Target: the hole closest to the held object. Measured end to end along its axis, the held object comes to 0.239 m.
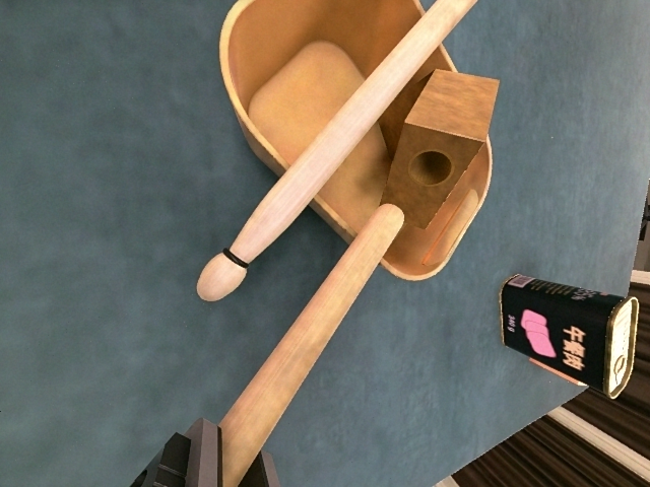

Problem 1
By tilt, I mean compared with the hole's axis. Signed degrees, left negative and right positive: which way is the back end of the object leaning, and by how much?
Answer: -7°
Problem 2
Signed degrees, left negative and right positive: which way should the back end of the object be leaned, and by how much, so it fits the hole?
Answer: +7°
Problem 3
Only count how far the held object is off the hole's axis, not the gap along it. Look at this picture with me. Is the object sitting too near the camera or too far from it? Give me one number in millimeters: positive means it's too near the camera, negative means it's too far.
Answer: -21 mm
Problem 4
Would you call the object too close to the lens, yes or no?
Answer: No
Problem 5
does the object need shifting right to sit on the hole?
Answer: yes
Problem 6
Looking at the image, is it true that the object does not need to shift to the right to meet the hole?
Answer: No
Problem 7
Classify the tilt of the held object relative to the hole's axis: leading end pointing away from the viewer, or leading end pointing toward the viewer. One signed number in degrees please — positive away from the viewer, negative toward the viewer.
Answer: 0
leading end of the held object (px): (392, 212)
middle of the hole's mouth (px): (429, 169)
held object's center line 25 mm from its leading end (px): (369, 245)
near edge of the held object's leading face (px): (395, 203)
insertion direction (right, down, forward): [0.47, -0.76, 0.45]
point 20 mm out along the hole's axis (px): (418, 197)
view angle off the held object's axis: 48°
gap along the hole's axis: 13 mm
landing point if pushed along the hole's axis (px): (400, 196)
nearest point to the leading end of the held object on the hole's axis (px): (422, 187)
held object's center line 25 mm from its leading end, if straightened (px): (375, 248)
